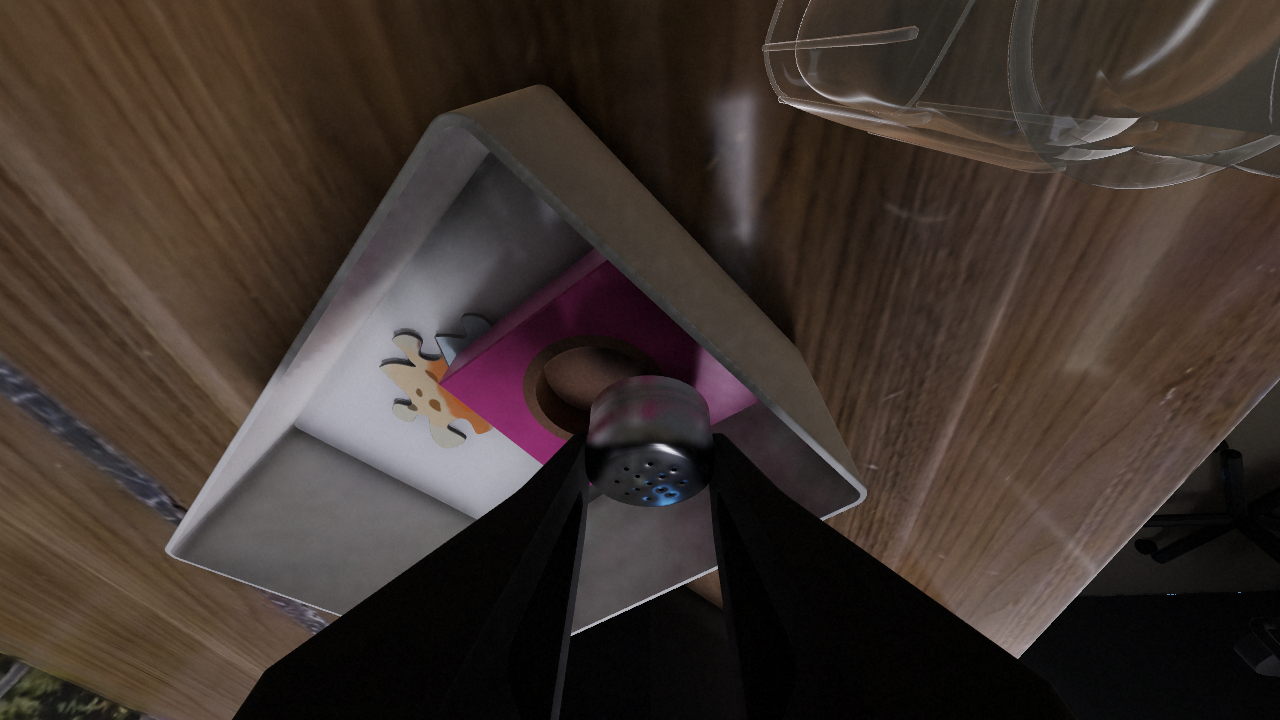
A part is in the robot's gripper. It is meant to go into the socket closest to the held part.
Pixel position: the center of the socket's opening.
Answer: [596, 396]
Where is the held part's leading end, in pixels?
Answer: [649, 416]
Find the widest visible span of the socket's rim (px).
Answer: 121 px
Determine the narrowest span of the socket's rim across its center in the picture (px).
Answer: 92 px
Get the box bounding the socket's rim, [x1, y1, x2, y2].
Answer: [535, 346, 655, 438]
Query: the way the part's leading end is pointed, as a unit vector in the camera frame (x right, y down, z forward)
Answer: [0.02, -0.68, 0.73]
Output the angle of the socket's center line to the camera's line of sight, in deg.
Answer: 41 deg
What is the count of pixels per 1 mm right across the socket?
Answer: 3.3
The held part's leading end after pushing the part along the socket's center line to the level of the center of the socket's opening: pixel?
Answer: [649, 390]
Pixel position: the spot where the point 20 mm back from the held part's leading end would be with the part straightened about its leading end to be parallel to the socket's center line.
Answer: [649, 472]
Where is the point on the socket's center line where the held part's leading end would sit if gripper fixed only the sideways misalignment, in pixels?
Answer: [592, 422]
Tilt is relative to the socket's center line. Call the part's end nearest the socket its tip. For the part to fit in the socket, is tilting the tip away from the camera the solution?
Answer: Yes
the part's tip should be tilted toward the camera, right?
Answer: no
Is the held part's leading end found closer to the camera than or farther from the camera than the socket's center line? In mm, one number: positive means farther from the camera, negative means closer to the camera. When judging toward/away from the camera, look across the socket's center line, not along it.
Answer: -4.0
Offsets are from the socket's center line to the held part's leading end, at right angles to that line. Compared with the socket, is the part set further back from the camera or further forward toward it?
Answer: Further forward
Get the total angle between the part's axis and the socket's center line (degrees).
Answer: 8 deg
